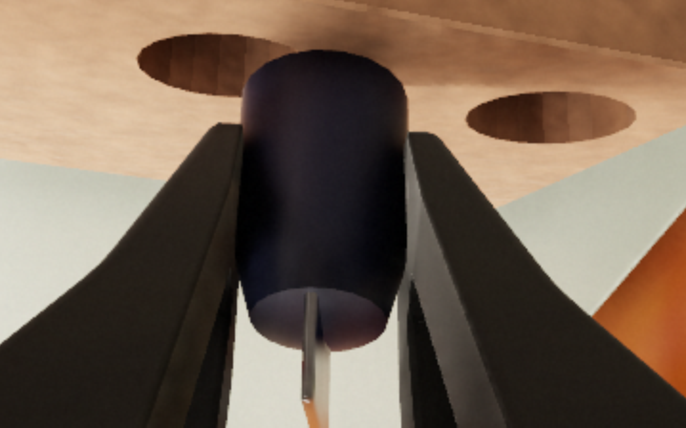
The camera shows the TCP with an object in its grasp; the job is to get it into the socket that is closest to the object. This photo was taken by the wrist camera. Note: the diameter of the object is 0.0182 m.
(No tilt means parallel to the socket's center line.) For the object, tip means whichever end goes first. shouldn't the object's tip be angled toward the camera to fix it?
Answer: yes
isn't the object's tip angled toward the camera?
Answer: no
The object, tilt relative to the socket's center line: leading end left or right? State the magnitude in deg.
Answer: 1° right
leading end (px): (324, 103)
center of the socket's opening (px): (226, 67)
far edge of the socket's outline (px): (228, 97)
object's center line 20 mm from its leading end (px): (319, 266)
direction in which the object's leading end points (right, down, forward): [0.06, -0.72, 0.70]
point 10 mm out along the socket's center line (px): (219, 153)
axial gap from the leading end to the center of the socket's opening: 3.8 mm
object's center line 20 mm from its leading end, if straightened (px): (318, 288)
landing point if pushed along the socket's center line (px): (325, 70)
